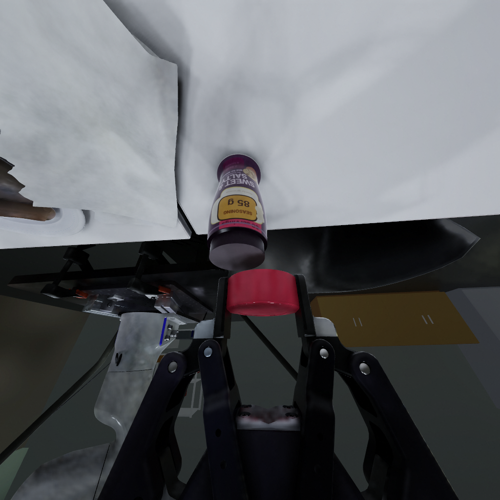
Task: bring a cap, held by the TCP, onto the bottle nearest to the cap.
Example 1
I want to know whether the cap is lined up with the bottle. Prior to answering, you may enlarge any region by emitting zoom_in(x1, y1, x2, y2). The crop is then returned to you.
zoom_in(150, 210, 330, 390)
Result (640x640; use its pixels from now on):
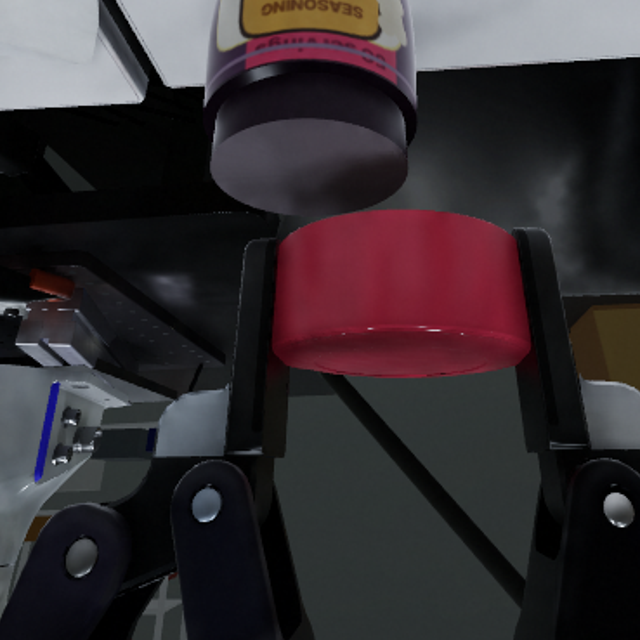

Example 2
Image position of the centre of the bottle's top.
(310, 174)

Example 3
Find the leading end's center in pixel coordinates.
(396, 256)

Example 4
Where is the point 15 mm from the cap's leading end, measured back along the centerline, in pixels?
(399, 330)

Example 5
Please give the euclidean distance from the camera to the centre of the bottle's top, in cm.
12.1 cm

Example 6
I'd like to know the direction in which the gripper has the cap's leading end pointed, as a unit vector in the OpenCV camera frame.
[0.01, -0.86, 0.51]

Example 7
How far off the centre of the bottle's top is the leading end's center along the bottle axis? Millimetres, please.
16.5 mm

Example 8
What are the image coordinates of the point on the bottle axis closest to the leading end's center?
(308, 247)

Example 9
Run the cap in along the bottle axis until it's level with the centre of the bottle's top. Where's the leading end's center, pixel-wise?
(392, 186)

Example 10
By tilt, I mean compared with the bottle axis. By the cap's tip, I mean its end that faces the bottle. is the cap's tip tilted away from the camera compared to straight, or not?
no

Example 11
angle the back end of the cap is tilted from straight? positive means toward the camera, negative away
-1.8°

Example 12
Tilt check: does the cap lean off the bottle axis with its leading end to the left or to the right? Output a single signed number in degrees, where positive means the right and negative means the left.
1.8

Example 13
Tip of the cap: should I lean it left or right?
Left.

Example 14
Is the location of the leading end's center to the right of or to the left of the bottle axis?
right

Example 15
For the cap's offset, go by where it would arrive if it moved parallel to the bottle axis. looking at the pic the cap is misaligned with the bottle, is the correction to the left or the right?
to the left

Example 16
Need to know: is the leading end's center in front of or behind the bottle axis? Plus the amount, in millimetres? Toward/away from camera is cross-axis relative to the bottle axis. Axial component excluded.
6.3 mm behind

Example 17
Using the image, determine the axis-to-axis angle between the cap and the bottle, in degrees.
2.6
